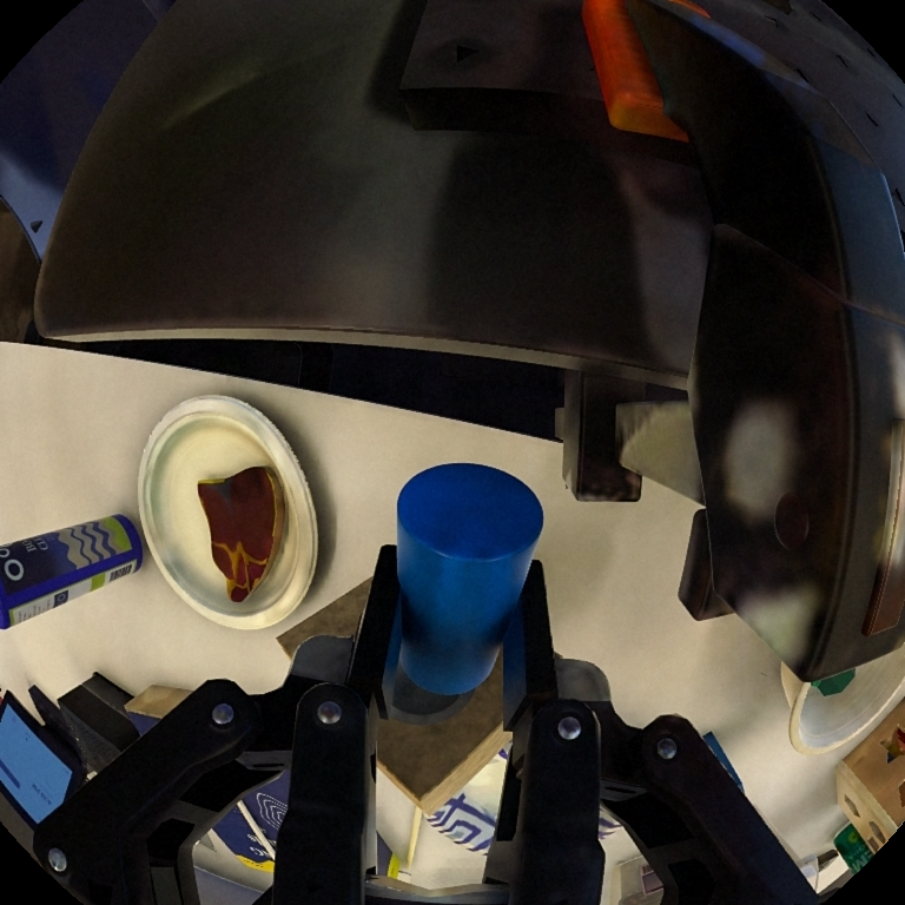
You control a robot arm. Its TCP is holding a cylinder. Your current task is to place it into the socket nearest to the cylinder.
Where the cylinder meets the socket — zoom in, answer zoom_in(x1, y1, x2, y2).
zoom_in(200, 430, 590, 820)
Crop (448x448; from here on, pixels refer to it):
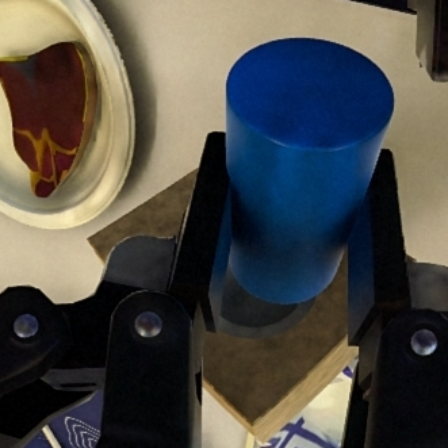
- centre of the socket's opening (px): (254, 282)
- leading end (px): (283, 255)
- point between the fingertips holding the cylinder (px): (296, 165)
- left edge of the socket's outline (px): (203, 285)
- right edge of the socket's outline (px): (304, 276)
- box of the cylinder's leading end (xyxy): [228, 211, 337, 305]
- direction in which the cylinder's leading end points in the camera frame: [-0.08, 0.83, 0.54]
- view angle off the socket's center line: 27°
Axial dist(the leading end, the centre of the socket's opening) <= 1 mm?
no
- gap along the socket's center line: 24.5 mm
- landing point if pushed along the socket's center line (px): (285, 294)
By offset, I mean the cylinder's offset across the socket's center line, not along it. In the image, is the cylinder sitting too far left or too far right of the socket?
Right
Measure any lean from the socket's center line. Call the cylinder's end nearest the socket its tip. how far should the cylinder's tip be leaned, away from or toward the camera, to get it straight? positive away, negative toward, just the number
-2°
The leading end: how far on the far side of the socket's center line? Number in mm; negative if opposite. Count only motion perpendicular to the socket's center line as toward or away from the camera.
-5.4
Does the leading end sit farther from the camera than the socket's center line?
no
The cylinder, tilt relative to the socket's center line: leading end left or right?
left
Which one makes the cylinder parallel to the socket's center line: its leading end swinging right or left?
right
